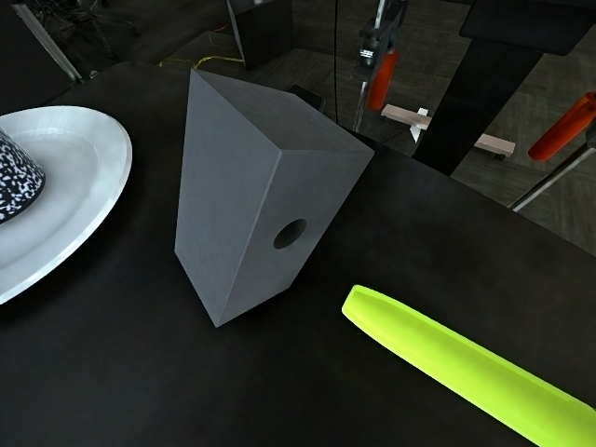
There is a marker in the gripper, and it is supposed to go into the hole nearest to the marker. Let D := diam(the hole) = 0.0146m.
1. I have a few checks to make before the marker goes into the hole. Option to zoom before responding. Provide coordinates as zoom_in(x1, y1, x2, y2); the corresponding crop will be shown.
zoom_in(210, 97, 560, 447)
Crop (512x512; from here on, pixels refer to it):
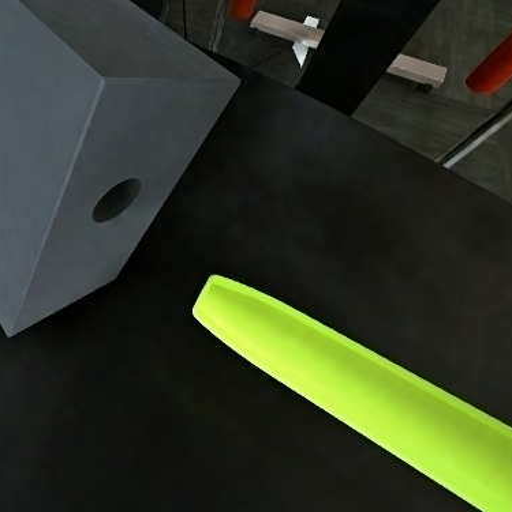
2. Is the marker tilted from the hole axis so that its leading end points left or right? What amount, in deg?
Left, 19°
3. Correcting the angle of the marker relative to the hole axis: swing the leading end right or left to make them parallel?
Right
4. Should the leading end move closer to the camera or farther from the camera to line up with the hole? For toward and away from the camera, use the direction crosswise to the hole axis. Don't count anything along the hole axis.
Farther
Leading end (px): [201, 293]
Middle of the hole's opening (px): [117, 201]
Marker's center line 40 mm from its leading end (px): [441, 435]
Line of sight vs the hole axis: 66°
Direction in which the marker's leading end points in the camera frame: [-0.83, -0.43, 0.35]
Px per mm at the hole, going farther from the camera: 1.7
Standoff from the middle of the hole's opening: 28 mm
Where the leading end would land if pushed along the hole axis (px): [113, 193]
